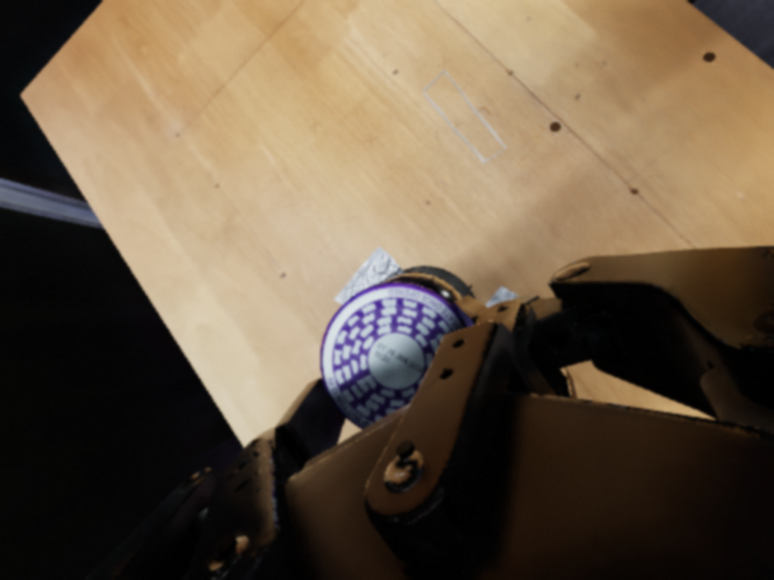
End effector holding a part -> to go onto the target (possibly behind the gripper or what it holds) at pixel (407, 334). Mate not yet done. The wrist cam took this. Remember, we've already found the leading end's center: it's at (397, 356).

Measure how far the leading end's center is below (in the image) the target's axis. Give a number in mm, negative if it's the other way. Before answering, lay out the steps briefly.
Leading end at (397, 356), target at (407, 334)
Gap along the axis ≈ 21.0 mm
Pushed straight on, it lands at (403, 349)
Its miss has a component of 15.7 px toward the bottom of the picture
Scale that way ≈ 1.95 px/mm
Offset = 15.7 / 1.95 = 8.1 mm
So: 8.1
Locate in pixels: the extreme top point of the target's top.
(407, 276)
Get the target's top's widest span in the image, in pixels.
118 px
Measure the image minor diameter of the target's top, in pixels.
113 px
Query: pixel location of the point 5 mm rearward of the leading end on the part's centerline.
(396, 359)
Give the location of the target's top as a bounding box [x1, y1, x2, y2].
[351, 276, 467, 392]
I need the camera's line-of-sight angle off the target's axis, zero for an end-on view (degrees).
9 deg
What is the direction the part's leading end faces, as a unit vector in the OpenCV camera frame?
[0.09, -0.02, 1.00]
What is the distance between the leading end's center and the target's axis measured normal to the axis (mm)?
8.4 mm
